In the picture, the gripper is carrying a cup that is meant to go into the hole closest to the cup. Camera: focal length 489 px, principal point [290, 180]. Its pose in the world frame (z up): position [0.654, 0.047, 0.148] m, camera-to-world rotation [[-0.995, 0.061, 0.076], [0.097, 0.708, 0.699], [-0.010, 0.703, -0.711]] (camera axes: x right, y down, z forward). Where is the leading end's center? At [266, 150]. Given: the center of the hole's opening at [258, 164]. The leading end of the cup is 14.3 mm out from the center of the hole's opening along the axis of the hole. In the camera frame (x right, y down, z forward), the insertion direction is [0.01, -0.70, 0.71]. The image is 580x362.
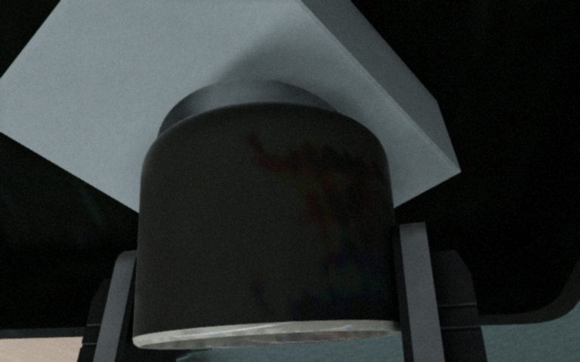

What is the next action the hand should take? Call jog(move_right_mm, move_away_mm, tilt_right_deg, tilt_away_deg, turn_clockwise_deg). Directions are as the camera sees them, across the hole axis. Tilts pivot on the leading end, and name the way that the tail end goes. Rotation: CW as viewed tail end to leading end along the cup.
jog(-1.8, 18.2, -6, -24, 0)

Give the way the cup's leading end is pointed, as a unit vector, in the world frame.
[0.02, -0.42, -0.91]

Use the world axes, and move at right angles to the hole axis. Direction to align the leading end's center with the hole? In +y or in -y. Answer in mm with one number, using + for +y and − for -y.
+17.5

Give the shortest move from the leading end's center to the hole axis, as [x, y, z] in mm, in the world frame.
[5.3, 17.5, 0.0]

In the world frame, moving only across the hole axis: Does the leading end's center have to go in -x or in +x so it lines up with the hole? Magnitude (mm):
5.3 mm +x

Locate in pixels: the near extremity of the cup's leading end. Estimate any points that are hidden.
[277, 95]

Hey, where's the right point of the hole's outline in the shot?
[357, 172]

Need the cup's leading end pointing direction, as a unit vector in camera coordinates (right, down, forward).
[-0.05, -0.94, 0.35]

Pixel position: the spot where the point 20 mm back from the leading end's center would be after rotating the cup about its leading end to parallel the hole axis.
[261, 211]

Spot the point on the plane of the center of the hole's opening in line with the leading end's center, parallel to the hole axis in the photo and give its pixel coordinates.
[268, 114]
